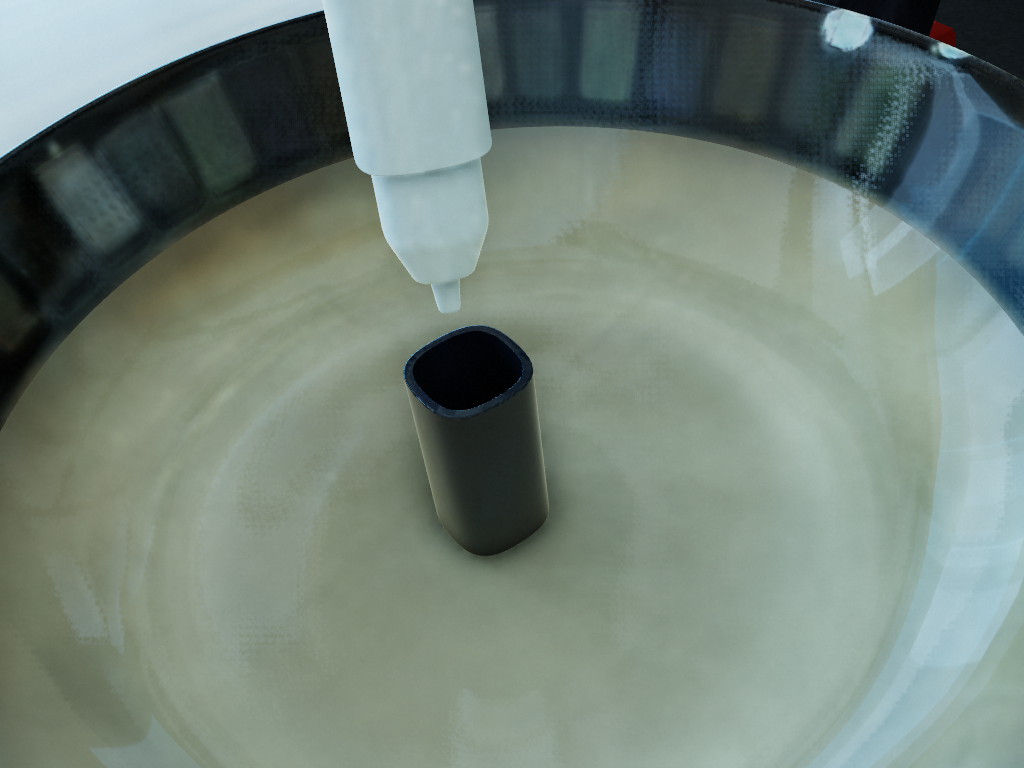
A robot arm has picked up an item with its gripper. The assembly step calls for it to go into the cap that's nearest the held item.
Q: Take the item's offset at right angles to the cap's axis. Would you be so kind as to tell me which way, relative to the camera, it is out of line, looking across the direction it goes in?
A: Away from the camera
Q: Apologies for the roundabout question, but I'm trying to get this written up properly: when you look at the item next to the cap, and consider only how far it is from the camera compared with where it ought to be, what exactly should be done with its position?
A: Move it closer to the camera
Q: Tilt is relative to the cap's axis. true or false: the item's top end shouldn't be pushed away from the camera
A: true
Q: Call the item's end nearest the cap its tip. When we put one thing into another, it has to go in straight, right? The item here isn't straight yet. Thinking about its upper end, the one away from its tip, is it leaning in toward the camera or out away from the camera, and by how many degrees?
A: Out away from the camera, 12 degrees.
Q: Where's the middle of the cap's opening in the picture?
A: (467, 369)
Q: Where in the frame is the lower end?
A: (450, 311)
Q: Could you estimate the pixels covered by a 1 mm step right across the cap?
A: 6.7
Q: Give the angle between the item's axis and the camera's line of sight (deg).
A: 61°
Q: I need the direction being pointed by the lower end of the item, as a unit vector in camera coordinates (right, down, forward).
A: [0.11, 0.83, 0.55]
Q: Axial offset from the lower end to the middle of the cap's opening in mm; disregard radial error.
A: 8.4 mm
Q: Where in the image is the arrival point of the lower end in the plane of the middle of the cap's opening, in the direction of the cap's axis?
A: (457, 352)
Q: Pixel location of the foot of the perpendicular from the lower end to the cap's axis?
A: (460, 328)
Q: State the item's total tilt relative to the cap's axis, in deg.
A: 12°
